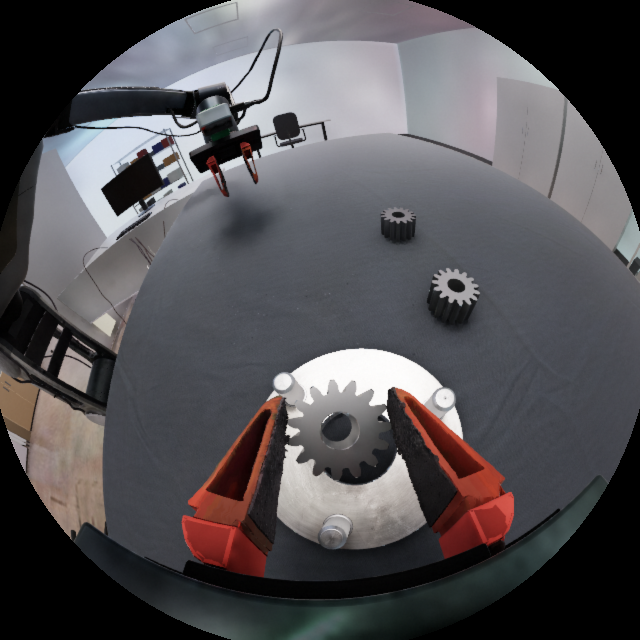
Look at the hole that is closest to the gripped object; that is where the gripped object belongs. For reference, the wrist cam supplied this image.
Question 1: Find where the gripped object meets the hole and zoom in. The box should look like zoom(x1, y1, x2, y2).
zoom(260, 320, 440, 500)
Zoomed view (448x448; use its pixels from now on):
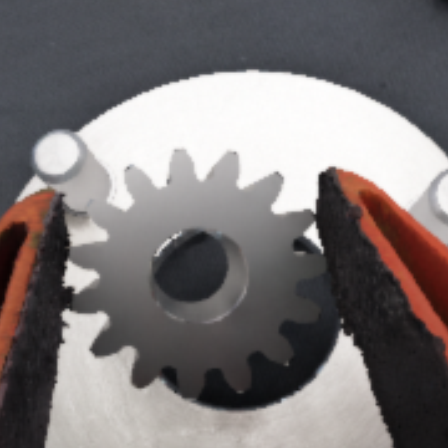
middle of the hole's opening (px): (238, 311)
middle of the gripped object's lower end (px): (190, 266)
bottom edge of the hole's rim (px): (242, 410)
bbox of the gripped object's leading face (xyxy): [85, 164, 293, 364]
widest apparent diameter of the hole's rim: 206 px
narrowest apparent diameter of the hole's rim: 191 px
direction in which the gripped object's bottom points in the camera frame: [0.02, 0.39, 0.92]
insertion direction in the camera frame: [0.19, 0.59, 0.78]
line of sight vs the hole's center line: 6°
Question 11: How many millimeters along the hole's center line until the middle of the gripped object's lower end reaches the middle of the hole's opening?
Unclear from nearly end-on: probably 20 to 36 mm. A side view would help.
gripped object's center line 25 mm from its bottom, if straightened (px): (171, 239)
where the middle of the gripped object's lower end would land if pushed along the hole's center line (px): (204, 286)
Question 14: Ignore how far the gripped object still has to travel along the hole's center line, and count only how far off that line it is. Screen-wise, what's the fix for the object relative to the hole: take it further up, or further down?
Take it further down on the screen.
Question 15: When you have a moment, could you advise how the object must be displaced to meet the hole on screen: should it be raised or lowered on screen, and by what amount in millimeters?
Lowered, 7.1 mm
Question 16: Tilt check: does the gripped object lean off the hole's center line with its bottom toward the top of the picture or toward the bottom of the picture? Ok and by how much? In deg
up, 14°
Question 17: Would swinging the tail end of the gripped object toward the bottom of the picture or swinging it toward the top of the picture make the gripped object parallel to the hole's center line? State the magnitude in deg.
up, 14°
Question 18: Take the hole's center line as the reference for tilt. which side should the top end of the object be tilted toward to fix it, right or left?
left
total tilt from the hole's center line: 17°
